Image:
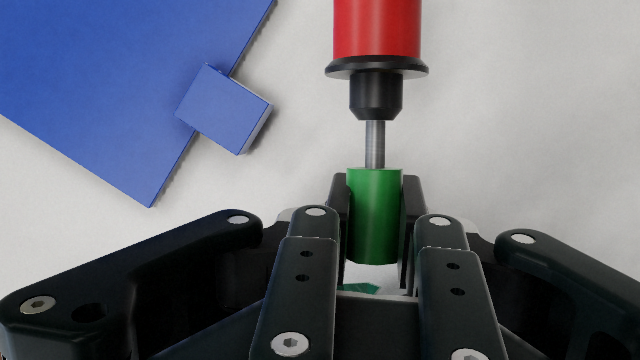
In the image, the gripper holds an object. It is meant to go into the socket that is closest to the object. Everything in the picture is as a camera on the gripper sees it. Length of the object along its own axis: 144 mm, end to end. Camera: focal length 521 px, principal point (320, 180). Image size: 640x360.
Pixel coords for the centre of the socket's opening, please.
(345, 292)
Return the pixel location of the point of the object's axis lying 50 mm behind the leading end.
(375, 94)
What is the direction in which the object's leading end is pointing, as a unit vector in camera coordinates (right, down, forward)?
[-0.01, 1.00, 0.08]
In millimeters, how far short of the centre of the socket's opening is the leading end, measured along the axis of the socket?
10.5 mm
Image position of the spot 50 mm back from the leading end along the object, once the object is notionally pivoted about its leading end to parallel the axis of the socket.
(348, 97)
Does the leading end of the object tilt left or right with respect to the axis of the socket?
Left
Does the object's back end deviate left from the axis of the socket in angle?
No
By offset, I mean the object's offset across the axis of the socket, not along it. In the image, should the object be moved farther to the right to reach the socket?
No
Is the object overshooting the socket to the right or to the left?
right
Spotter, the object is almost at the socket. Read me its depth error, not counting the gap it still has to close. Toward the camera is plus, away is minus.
+4.6 mm
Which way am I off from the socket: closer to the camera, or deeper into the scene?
Closer to the camera.
